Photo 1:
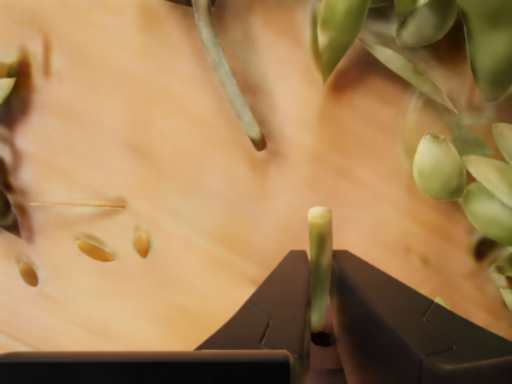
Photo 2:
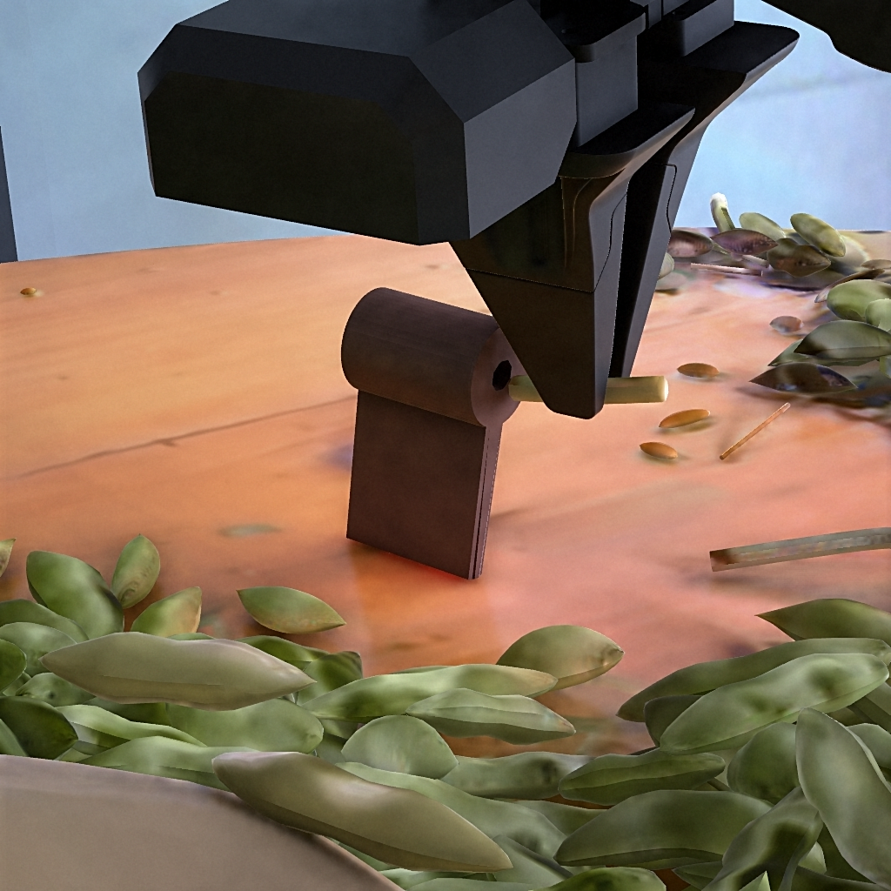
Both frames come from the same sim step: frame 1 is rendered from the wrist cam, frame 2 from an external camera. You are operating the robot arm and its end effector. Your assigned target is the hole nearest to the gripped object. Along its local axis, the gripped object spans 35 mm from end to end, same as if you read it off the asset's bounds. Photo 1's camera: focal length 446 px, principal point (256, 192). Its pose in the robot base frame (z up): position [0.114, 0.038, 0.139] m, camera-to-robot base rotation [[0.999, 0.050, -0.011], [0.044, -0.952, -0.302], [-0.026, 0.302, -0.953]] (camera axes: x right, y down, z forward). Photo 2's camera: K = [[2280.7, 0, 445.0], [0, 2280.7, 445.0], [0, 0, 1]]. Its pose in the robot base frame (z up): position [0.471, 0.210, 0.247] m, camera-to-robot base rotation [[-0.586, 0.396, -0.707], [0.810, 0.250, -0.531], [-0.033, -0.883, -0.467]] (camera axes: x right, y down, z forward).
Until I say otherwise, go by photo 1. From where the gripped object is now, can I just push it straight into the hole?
Not yet. Swing the gripped object's rear end 13 degrees further from the camera, pivoting on its leading end. Shift the gripped object 3 mm to the right and 3 mm nearer to the camera. Then push it straight in.
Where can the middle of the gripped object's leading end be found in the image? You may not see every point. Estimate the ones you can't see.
(313, 325)
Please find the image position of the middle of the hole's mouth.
(323, 339)
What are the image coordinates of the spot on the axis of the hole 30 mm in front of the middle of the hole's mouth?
(335, 228)
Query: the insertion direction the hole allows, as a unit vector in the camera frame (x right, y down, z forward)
[-0.04, 0.95, 0.30]
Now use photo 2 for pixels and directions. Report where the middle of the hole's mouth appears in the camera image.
(501, 375)
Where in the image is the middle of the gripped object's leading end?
(515, 388)
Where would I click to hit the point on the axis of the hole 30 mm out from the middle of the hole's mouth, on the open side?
(627, 411)
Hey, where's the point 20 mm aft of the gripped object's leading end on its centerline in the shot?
(599, 388)
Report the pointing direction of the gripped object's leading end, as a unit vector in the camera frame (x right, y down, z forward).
[-0.82, -0.02, 0.58]
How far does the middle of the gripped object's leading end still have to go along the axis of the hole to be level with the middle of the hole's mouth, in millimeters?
2 mm
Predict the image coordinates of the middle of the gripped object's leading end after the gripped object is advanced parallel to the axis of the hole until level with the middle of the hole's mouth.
(508, 386)
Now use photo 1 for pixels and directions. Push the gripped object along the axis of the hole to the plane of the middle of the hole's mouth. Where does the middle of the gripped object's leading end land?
(313, 330)
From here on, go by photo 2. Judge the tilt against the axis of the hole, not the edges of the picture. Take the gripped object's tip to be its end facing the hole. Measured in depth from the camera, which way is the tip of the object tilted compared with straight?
Away from the camera
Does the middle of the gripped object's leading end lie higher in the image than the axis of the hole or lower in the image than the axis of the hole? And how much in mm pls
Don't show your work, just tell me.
2 mm lower
